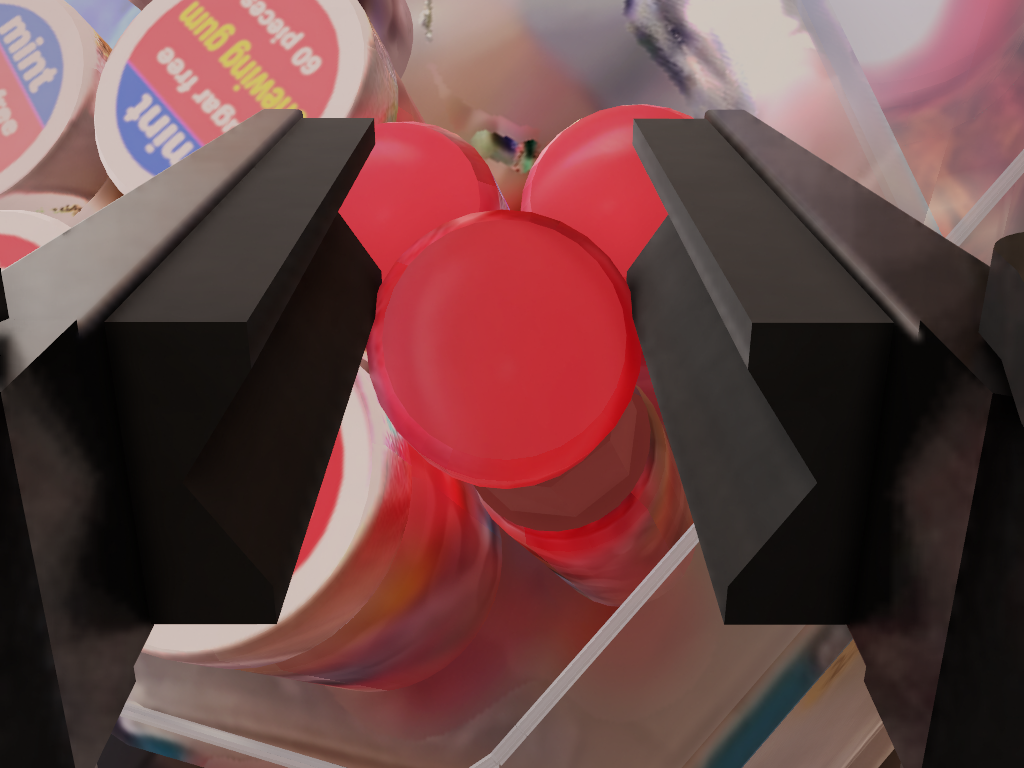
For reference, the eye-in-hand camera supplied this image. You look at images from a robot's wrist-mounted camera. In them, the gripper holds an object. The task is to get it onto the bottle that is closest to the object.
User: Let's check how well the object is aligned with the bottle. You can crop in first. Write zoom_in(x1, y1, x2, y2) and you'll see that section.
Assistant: zoom_in(300, 170, 670, 540)
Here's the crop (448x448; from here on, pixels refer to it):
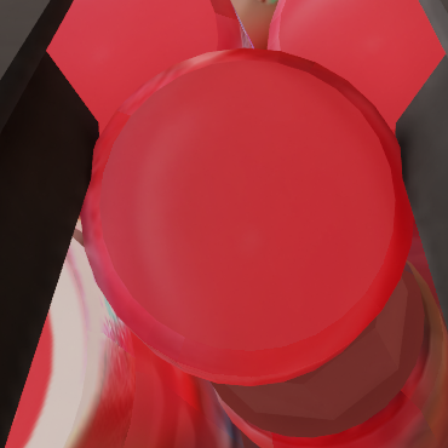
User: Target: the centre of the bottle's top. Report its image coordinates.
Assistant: [275, 275]
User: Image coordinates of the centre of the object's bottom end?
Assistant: [247, 239]
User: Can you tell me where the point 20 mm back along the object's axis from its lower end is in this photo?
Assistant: [247, 201]
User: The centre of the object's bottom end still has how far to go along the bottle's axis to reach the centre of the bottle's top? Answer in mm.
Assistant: 7 mm
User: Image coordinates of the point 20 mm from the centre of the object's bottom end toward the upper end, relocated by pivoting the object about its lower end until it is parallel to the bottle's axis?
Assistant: [191, 161]
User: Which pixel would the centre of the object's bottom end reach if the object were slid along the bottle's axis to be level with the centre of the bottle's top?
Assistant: [263, 261]
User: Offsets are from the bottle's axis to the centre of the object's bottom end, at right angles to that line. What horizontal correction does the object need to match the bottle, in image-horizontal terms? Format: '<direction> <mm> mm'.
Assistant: right 1 mm
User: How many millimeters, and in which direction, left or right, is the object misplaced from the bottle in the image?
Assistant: 1 mm, left
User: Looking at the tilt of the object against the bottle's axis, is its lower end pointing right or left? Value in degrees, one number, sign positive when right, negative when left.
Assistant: -13
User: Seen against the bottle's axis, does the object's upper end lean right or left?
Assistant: Right
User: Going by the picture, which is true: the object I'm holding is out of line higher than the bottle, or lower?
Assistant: higher
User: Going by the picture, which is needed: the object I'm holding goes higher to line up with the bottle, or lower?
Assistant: lower
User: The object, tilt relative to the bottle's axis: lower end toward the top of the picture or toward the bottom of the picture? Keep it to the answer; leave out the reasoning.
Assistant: Up
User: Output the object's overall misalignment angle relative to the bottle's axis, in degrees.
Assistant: 17 degrees
